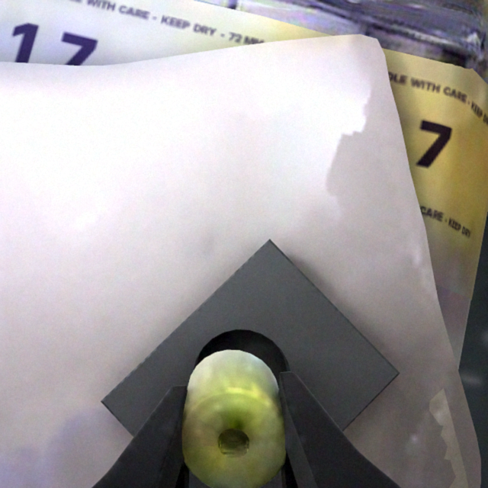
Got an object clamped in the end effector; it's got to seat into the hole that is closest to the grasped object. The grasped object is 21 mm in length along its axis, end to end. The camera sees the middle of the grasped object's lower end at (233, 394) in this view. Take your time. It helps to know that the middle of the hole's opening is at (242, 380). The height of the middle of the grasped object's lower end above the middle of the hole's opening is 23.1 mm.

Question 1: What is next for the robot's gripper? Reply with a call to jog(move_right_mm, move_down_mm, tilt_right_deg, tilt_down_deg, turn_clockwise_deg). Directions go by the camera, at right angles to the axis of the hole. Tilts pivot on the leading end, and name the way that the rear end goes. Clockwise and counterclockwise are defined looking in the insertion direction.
jog(2.3, 0.4, 0, -13, 0)

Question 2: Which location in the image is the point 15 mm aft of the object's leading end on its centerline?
(233, 425)

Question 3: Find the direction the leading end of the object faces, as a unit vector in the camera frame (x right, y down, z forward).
[-0.02, -0.12, 0.99]

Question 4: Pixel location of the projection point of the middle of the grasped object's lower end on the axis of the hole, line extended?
(244, 396)

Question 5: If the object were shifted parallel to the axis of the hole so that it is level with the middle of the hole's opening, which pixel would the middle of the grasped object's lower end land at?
(233, 379)
